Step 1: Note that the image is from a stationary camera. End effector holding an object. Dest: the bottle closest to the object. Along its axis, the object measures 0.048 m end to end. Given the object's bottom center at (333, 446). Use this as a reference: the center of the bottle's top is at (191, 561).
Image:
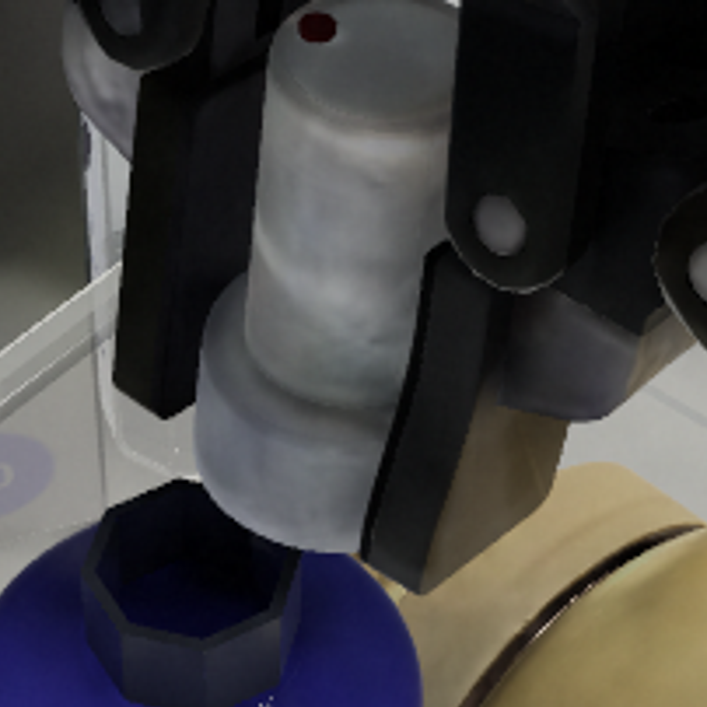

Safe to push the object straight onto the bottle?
No. Shift the object 14.1 mm left and 5.1 mm towards the camera. Then guide it straight on.

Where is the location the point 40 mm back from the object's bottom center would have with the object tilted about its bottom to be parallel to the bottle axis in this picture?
(349, 125)

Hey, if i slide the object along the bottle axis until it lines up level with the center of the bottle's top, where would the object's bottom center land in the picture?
(329, 524)
